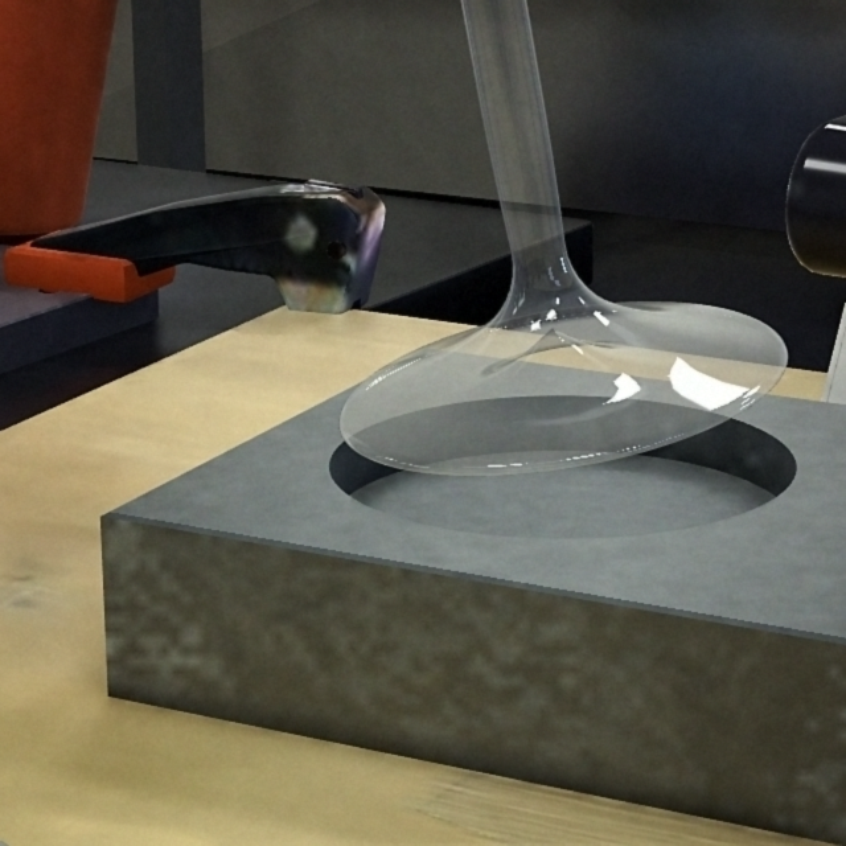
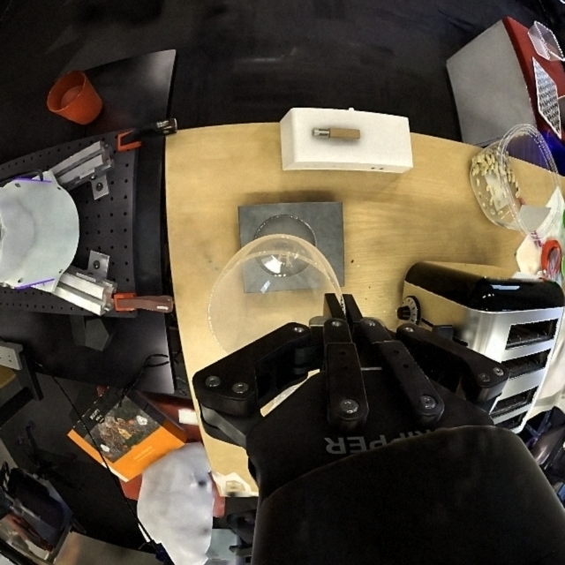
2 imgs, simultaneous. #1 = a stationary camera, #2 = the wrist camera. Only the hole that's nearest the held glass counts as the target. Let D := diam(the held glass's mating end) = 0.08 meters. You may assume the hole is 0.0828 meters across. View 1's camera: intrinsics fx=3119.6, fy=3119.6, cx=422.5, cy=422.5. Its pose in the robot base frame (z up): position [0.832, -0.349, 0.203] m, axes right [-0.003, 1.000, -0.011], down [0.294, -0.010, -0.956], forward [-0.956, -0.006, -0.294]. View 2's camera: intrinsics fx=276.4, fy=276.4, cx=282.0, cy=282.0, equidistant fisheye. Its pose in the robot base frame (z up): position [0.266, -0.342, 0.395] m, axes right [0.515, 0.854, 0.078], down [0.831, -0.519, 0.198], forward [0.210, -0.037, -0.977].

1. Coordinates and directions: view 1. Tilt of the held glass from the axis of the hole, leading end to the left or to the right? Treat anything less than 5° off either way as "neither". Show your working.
Leading end at (562, 390)
50 mm back along its center line: (516, 119)
If it were straight, that would be at (563, 111)
The difference has a component of 47.3 px to the left
At about 5.84 px/mm, that's 47.3 / 5.84 = 8.1 mm
Its rear end leans asin(8.1 / 50) = 9° that way, so its leading end points to the right
Answer: Right
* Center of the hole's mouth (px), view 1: (562, 462)
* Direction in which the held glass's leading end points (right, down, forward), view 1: [0.17, 0.93, 0.34]
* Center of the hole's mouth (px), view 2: (284, 246)
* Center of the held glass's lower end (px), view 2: (285, 246)
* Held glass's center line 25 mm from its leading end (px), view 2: (284, 250)
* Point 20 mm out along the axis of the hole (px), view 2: (285, 247)
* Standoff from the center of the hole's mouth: 13.1 mm
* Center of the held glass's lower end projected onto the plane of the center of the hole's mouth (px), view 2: (284, 245)
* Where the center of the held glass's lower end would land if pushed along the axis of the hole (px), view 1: (562, 461)
